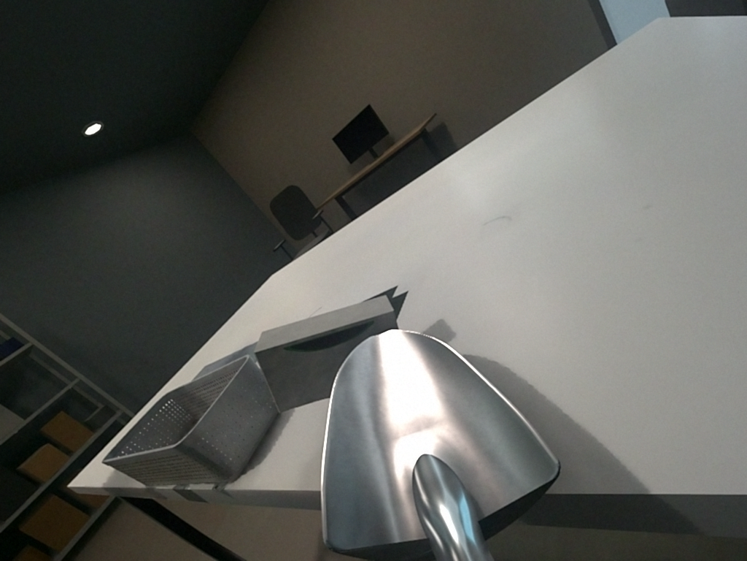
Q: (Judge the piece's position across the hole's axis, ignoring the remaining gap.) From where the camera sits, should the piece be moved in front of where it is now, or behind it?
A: behind

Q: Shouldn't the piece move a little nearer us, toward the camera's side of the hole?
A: No

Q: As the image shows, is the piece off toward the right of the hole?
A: Yes

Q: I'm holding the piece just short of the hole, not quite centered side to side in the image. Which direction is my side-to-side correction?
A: Leftward.

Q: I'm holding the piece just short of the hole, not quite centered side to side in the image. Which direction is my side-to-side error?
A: Rightward.

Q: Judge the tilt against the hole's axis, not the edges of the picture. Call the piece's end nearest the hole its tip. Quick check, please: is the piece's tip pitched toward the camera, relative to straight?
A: Yes

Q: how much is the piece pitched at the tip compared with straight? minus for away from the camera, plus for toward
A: +2°
